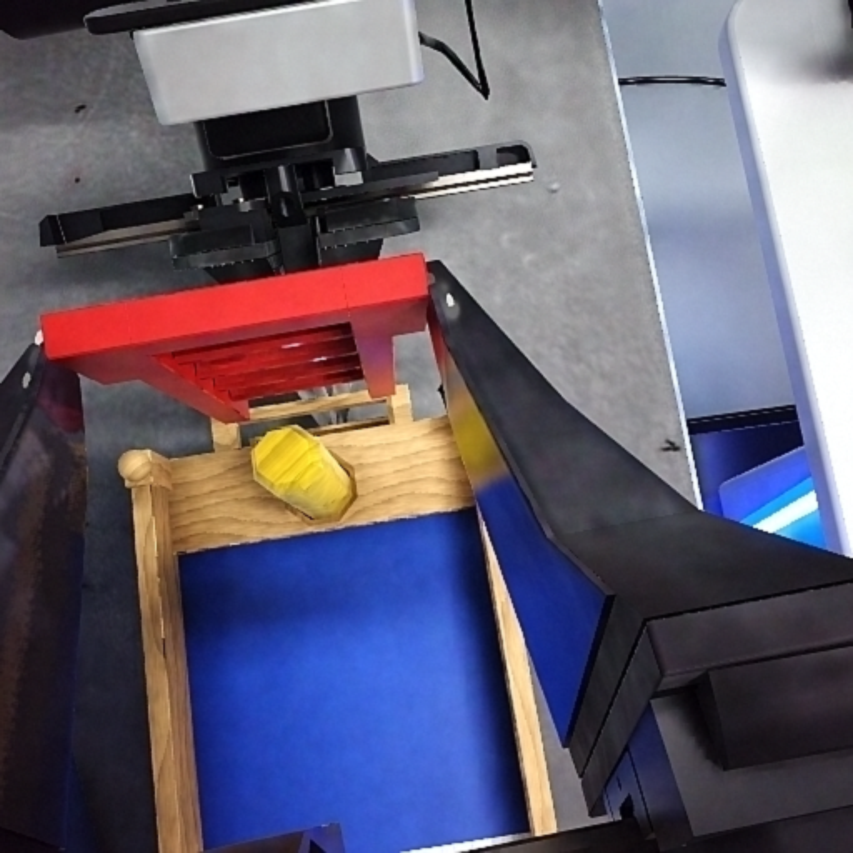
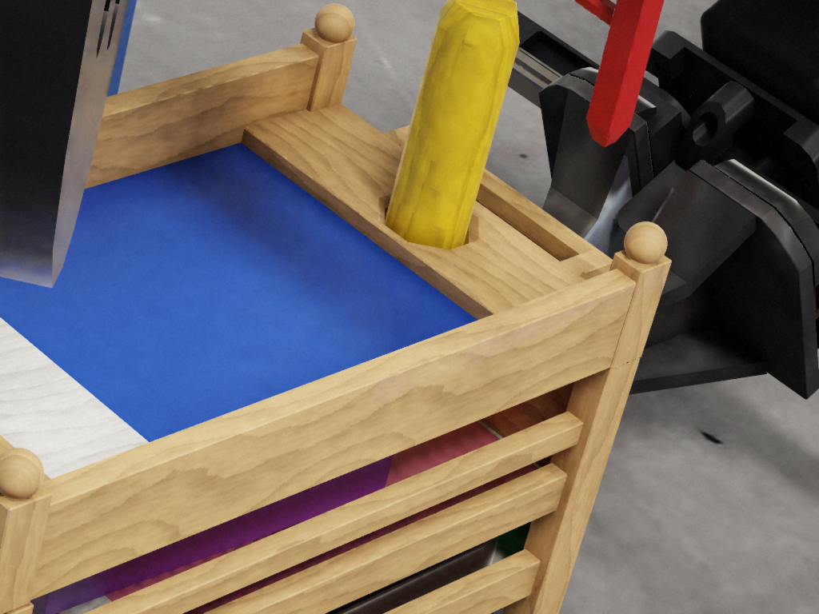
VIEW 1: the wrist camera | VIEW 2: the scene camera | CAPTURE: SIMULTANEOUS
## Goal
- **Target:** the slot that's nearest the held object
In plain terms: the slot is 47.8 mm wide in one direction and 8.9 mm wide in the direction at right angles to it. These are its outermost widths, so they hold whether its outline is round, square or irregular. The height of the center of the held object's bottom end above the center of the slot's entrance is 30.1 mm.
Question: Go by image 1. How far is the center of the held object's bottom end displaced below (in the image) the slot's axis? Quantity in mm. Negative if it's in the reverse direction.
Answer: +0.9

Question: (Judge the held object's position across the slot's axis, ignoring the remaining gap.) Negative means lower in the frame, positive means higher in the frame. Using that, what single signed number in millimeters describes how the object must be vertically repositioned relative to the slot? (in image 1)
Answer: +0.9 mm

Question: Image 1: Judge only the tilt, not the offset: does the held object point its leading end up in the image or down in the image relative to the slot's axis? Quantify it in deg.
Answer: up, 6°

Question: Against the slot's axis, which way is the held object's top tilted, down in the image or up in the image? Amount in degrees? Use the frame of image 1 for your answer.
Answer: down, 6°

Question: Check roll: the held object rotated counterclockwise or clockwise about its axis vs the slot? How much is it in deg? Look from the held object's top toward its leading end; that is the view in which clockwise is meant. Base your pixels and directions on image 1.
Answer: counterclockwise, 1°

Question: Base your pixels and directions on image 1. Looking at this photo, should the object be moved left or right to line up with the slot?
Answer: It should be moved left.

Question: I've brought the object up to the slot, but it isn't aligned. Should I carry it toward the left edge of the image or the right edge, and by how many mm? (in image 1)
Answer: The left edge, 5.1 mm

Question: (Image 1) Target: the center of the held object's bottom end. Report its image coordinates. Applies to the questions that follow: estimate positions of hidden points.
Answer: (310, 399)

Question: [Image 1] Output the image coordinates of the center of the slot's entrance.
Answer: (311, 420)

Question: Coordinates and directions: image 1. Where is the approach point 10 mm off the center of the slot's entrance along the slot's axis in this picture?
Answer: (305, 413)

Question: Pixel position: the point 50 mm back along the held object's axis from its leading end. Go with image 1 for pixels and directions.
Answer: (284, 366)

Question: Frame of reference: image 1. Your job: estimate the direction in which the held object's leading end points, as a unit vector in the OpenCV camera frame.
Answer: [-0.03, 0.11, 0.99]

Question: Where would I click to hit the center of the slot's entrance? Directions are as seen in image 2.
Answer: (494, 196)

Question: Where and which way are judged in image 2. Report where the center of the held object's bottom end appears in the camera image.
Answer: (537, 92)

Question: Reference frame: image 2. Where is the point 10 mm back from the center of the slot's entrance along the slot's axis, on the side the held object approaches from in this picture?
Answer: (505, 158)

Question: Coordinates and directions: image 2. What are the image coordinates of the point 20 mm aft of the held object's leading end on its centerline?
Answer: (556, 16)

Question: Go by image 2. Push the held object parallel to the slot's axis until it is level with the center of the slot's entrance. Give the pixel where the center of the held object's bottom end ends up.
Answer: (504, 209)

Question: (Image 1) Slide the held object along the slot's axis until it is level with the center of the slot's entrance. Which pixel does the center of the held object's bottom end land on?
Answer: (327, 423)

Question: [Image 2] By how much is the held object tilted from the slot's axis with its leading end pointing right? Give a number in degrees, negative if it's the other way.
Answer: +2

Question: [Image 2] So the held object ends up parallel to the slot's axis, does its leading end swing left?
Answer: yes
